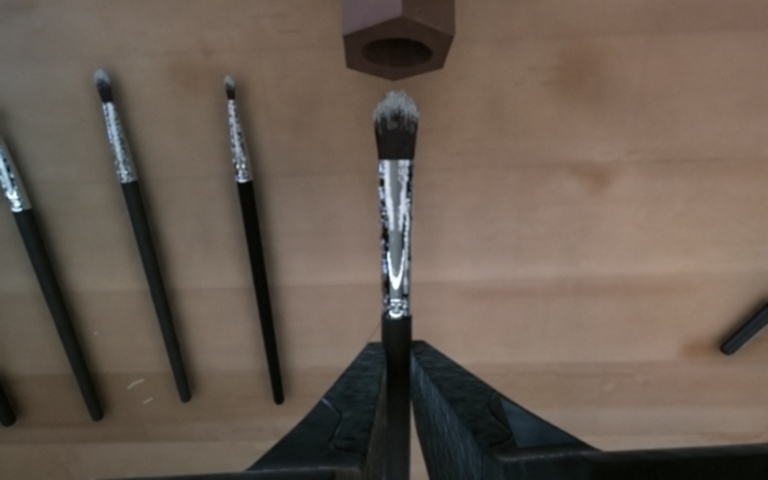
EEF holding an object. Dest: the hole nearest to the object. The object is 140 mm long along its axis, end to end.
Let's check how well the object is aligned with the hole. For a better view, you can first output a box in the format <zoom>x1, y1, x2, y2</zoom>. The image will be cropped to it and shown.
<zoom>230, 0, 540, 310</zoom>
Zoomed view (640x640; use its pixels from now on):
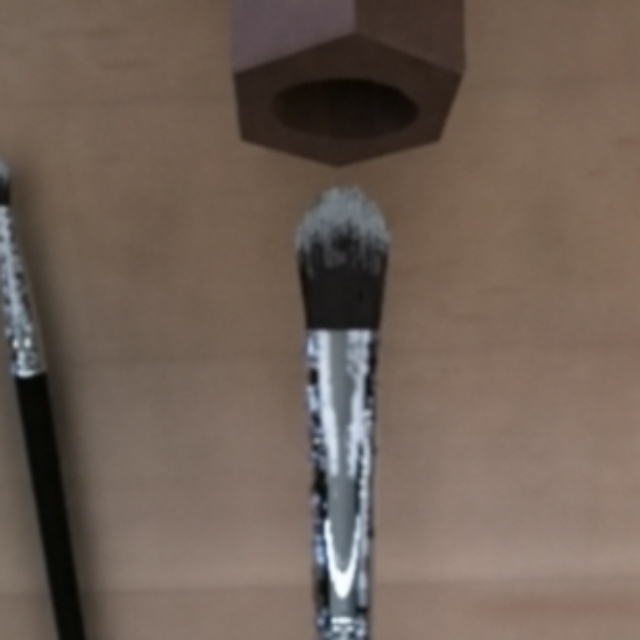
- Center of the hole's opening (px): (344, 110)
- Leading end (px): (341, 185)
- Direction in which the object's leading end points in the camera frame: [-0.01, -0.97, -0.23]
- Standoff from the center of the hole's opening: 8 mm
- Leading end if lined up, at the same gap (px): (345, 185)
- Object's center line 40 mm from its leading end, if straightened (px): (347, 560)
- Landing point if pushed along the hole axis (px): (340, 110)
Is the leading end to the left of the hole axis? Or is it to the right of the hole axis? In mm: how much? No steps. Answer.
0 mm
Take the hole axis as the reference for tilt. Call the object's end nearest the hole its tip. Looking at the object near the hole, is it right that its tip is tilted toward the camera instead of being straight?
Yes
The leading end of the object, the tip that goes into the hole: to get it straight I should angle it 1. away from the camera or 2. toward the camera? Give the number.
1
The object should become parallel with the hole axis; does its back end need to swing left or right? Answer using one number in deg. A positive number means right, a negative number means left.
1
